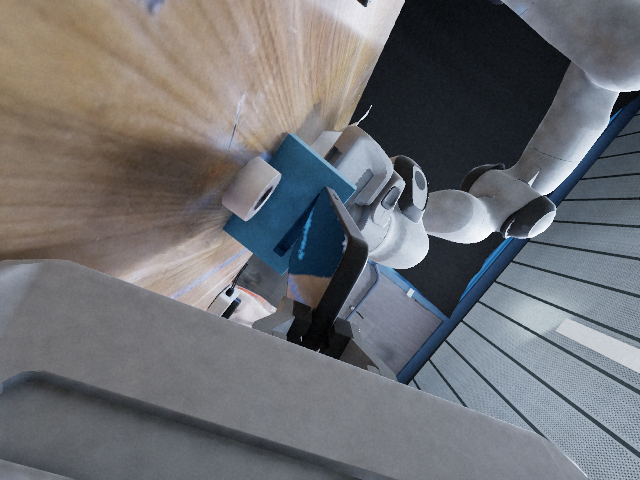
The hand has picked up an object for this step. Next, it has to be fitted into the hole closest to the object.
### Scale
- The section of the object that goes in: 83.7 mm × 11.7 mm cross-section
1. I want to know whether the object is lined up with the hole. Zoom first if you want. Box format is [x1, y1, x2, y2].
[160, 70, 410, 320]
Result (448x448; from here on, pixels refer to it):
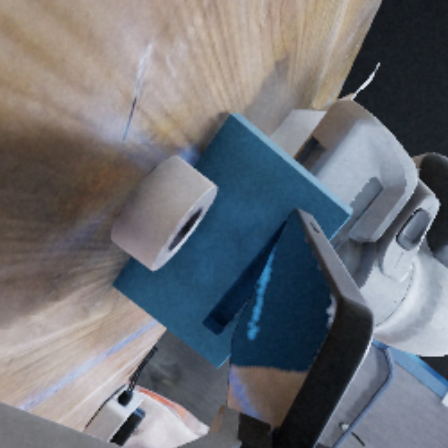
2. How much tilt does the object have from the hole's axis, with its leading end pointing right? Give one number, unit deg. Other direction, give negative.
-13
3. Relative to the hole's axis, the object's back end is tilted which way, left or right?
Right
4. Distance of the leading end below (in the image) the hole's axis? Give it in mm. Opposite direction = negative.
-7.7
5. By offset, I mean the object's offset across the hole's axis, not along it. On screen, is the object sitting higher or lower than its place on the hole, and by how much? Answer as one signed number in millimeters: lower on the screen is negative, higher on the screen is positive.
+7.7 mm
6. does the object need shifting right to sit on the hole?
no
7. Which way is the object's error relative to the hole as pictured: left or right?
Right
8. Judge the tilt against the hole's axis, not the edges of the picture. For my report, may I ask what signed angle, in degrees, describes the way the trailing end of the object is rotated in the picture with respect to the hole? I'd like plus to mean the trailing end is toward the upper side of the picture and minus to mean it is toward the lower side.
+2°
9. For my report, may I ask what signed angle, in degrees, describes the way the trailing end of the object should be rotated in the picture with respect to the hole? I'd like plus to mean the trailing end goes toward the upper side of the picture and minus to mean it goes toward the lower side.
-2°
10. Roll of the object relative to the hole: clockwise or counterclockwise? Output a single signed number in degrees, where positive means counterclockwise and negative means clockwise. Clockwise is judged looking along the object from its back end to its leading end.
13
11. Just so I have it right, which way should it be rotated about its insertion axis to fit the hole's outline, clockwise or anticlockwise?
Clockwise
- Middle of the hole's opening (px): (250, 280)
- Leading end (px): (270, 276)
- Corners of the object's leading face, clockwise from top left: (288, 214), (307, 222), (252, 335), (235, 327)
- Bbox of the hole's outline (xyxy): [201, 218, 304, 336]
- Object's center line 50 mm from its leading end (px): (273, 306)
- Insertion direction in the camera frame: [0.16, -0.35, 0.92]
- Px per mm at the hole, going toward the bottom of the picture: 1.6
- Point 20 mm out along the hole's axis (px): (242, 291)
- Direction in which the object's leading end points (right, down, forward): [-0.06, -0.32, 0.94]
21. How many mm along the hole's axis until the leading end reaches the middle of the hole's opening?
Can't tell exactly from this far: roughly 9 to 42 mm. A closer look would settle it.
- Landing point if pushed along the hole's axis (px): (274, 269)
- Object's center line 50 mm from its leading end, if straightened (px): (250, 308)
